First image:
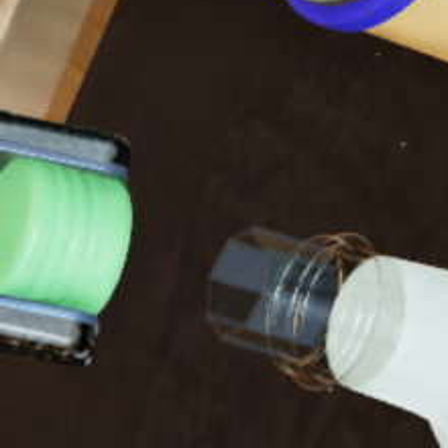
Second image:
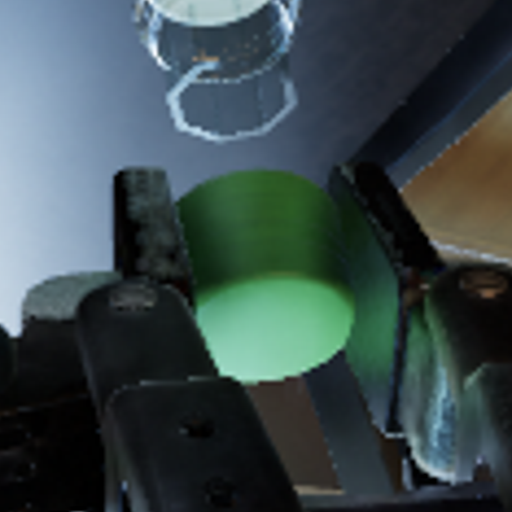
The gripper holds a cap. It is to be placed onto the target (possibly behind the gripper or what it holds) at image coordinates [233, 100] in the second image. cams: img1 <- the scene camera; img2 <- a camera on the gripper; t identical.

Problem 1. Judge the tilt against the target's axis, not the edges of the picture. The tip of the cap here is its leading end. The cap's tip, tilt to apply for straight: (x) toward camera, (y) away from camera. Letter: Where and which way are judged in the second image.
x
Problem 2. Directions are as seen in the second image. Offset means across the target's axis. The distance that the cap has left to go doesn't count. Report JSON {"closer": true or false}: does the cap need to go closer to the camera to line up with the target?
{"closer": false}
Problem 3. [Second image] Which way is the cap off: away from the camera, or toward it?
toward
